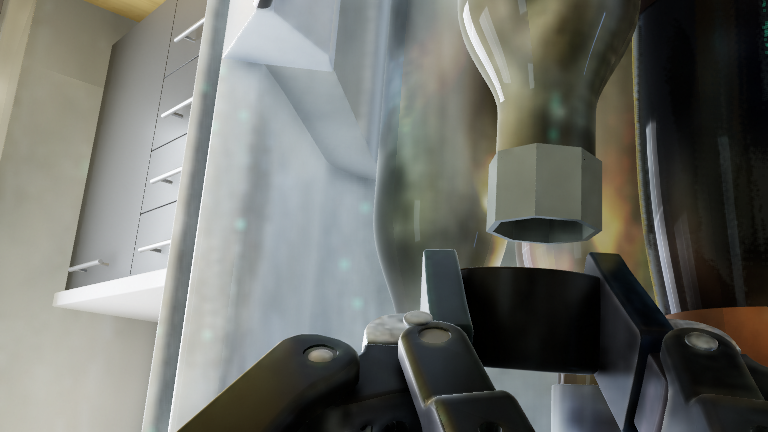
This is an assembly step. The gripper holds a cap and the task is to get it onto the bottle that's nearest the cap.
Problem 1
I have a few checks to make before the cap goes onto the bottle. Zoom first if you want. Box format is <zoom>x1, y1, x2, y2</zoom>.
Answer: <zoom>400, 160, 650, 410</zoom>
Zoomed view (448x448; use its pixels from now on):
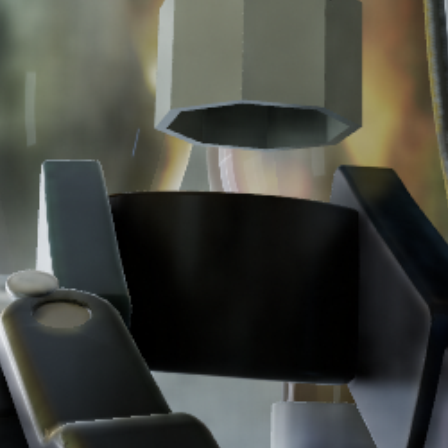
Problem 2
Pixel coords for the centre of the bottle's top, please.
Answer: (254, 128)
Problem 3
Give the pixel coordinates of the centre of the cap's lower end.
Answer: (228, 205)
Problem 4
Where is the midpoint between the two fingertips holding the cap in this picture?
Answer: (206, 238)
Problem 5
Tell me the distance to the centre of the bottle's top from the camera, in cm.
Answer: 17.6 cm
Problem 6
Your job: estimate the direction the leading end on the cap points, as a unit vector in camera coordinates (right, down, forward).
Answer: [0.07, -0.98, 0.16]
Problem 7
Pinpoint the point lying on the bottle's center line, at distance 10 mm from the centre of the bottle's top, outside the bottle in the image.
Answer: (253, 206)
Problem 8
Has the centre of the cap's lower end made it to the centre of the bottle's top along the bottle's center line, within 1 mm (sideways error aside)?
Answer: No
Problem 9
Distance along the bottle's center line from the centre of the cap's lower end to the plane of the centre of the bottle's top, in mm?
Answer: 11 mm
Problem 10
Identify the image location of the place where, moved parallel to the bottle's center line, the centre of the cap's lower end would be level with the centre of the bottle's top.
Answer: (229, 112)
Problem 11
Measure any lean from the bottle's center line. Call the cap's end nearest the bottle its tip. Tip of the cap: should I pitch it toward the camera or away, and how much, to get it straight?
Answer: Away, 5°
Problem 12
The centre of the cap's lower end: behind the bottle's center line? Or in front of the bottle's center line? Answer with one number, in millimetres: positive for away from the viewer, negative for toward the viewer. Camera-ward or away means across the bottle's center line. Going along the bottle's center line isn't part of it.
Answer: -8
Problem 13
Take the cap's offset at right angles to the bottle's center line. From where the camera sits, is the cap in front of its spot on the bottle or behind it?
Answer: in front
